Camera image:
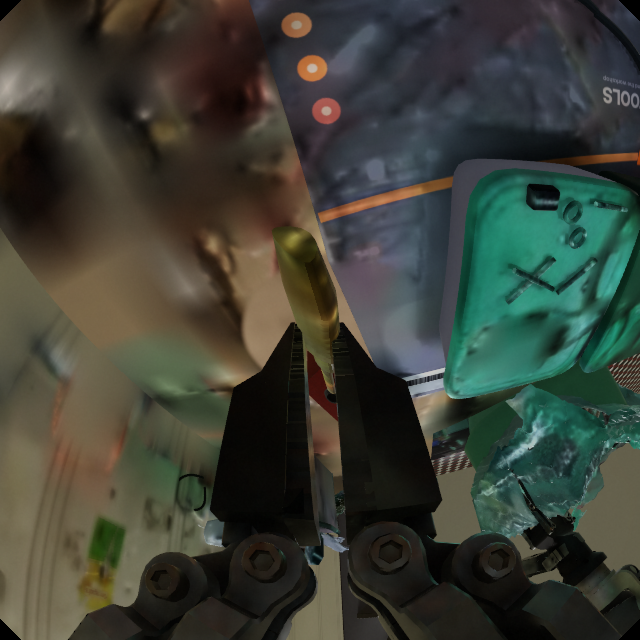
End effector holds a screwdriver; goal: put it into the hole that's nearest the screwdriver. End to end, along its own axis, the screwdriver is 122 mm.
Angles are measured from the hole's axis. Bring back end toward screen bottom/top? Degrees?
Toward screen bottom, 5.7°

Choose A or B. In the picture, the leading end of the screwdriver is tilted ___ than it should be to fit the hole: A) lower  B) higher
A

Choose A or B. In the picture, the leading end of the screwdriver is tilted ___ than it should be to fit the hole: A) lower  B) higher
A
